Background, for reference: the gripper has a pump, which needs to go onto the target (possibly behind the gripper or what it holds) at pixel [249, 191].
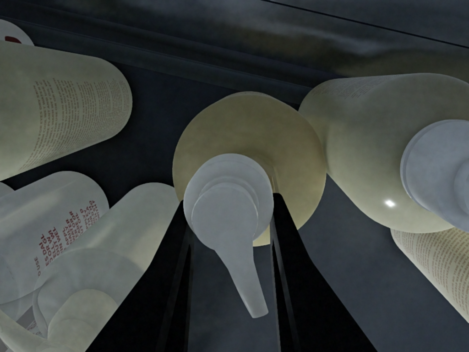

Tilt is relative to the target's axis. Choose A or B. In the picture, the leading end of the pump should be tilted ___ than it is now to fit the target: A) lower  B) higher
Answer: B

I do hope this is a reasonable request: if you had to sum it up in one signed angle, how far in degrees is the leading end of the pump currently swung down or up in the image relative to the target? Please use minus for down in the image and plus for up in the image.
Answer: -4°

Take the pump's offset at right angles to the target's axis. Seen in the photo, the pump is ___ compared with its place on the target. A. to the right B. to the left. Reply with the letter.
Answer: B

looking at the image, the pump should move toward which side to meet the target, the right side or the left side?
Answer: the right side

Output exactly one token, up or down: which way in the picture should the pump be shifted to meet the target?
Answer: down

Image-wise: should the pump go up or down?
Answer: Down
